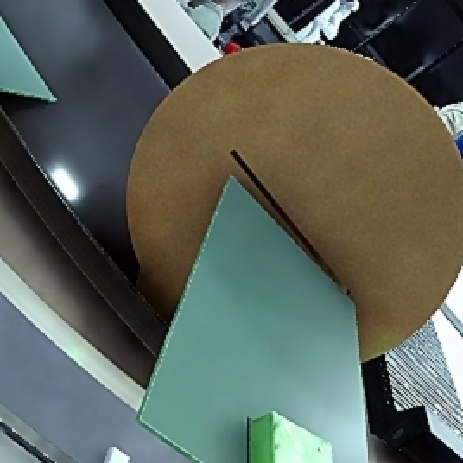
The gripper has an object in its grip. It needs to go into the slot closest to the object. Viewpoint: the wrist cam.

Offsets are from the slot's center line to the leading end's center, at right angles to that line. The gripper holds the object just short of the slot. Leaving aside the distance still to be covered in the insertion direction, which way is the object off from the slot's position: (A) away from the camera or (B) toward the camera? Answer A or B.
A

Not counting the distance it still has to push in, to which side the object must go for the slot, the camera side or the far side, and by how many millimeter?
To the camera side, 4.6 mm.

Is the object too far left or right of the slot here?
right

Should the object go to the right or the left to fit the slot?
It should go to the left.

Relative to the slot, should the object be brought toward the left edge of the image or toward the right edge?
It should be brought toward the left edge.

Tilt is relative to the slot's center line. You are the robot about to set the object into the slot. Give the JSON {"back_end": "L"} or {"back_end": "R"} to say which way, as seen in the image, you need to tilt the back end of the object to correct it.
{"back_end": "L"}

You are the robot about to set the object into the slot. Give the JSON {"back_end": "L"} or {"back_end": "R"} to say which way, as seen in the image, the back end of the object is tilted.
{"back_end": "R"}

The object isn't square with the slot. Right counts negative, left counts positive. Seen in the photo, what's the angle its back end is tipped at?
-7°

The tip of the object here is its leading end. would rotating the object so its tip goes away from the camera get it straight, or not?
yes
